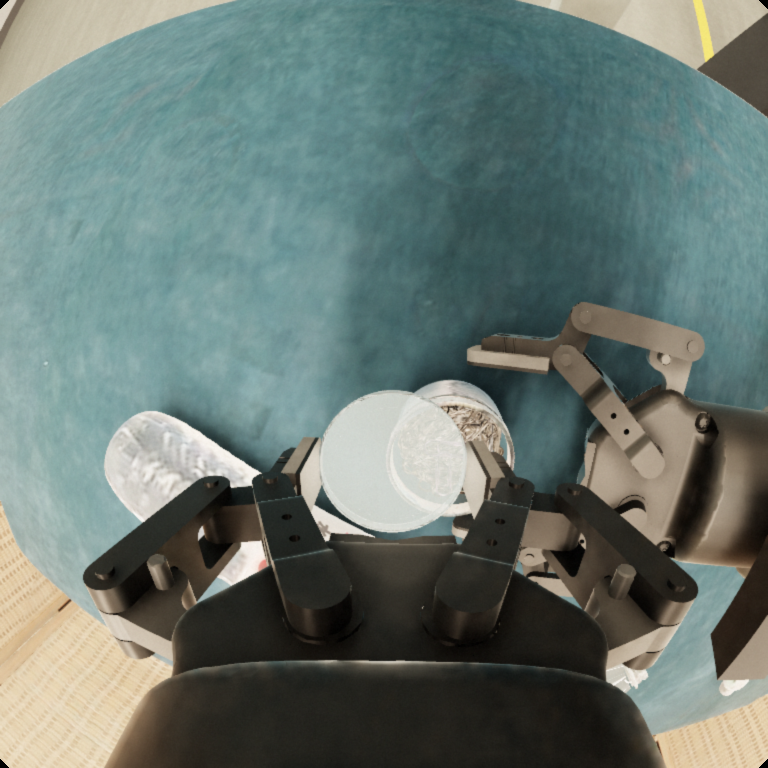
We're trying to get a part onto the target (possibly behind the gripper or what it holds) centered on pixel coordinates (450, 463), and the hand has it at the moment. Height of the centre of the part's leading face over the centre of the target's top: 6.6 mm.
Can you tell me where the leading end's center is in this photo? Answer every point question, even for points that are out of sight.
[392, 461]

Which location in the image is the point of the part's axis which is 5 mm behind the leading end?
[392, 465]

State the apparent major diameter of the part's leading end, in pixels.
142 px

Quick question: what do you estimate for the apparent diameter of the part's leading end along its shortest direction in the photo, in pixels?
134 px

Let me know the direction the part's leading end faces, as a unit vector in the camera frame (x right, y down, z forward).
[0.02, -0.12, 0.99]

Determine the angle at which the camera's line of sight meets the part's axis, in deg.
19°

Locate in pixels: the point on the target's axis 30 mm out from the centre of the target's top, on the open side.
[451, 499]

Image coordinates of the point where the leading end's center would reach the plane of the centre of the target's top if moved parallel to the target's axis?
[394, 454]

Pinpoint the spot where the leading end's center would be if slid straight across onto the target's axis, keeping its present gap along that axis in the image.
[450, 470]

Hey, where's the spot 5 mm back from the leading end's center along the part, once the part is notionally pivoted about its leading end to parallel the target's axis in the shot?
[391, 466]

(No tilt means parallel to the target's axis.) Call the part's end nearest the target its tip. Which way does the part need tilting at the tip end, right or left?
Right

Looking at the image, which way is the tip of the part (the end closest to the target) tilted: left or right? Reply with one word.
left

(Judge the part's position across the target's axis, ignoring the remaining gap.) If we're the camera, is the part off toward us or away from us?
toward us

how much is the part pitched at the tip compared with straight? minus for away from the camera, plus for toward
-8°

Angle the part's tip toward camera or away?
toward
